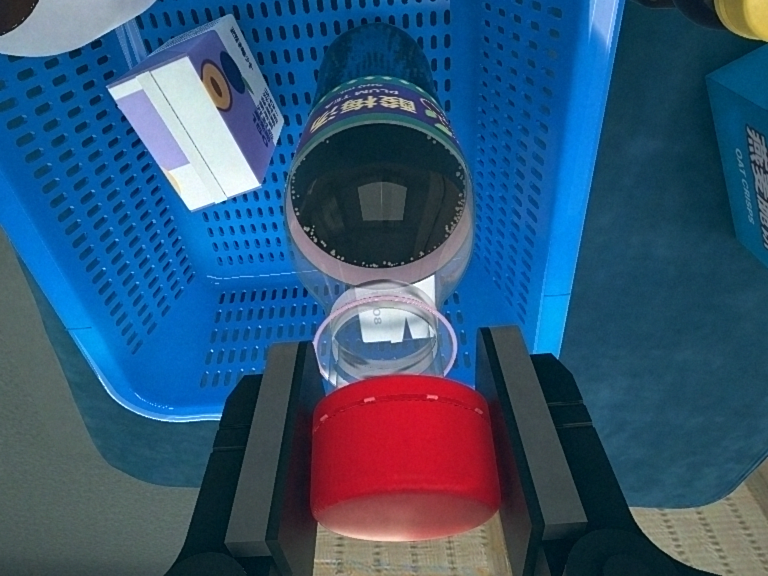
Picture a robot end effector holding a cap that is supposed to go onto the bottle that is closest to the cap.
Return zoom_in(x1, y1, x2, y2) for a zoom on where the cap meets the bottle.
zoom_in(190, 136, 630, 576)
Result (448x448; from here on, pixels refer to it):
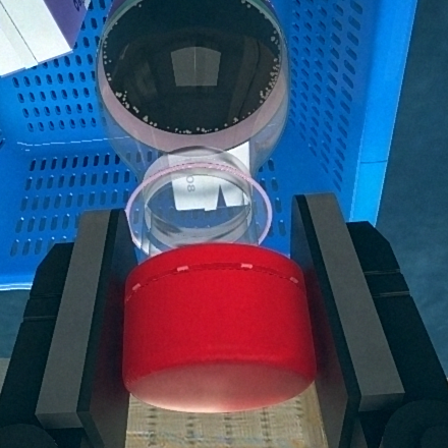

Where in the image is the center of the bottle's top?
(200, 280)

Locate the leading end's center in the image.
(214, 286)

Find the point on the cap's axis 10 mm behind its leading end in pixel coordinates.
(217, 344)

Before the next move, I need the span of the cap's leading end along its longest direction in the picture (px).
177 px

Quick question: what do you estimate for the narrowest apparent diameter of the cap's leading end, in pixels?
78 px

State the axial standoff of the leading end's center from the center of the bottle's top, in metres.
0.0098 m

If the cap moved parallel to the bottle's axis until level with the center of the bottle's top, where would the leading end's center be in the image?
(211, 243)

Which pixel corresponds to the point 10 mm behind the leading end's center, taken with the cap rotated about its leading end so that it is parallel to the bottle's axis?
(217, 338)

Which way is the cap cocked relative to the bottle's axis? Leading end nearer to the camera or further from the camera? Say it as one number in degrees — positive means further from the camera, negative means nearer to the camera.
-12.7

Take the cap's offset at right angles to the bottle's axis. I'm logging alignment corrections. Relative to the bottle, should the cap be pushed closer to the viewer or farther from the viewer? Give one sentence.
It should be pushed farther from the viewer.

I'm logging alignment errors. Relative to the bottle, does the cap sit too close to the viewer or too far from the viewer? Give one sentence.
It sits too close to the viewer.

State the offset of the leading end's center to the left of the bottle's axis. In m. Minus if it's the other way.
-0.0025

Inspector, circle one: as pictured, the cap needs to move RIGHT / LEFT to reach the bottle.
Left

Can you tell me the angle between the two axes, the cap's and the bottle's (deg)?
12.7°

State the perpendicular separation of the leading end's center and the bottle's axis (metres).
0.0109 m
